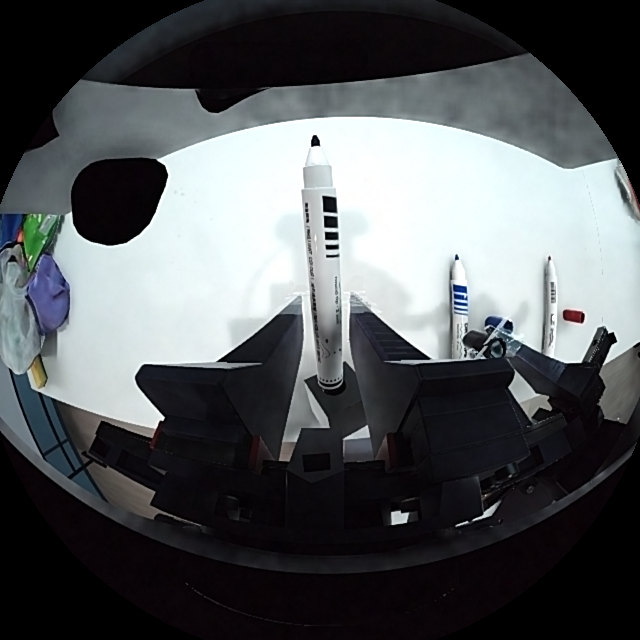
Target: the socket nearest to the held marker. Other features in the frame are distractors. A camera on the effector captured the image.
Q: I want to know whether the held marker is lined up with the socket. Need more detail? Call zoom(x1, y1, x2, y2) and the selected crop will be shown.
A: zoom(270, 290, 410, 430)
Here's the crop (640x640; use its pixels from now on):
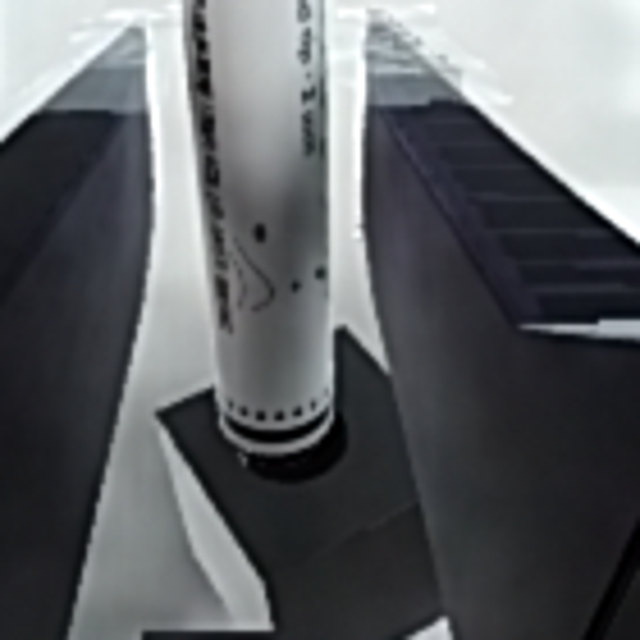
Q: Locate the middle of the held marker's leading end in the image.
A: (276, 436)
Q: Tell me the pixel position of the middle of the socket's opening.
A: (292, 438)
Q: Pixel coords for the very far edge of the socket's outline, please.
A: (286, 397)
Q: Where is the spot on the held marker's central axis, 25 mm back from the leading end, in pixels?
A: (269, 299)
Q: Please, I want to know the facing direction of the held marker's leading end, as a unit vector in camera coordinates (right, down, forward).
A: [0.06, 0.85, 0.52]
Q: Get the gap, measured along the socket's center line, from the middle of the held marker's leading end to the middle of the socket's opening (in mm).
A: 11.8
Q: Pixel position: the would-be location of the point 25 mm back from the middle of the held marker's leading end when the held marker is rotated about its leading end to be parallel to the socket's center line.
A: (257, 309)
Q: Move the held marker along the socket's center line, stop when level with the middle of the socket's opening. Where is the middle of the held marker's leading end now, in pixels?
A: (284, 486)
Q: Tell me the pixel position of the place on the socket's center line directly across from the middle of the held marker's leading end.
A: (285, 388)
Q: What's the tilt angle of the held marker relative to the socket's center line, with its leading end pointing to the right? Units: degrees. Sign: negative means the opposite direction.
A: -4
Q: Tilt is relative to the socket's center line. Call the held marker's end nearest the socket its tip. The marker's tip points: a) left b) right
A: a
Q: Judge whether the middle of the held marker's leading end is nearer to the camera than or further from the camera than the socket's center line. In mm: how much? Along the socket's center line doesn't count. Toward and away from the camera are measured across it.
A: 8.7 mm nearer
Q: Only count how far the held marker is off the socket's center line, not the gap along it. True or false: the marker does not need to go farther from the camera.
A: False
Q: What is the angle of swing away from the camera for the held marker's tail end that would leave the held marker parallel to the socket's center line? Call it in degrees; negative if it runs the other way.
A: -4
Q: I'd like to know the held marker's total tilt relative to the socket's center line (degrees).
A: 5
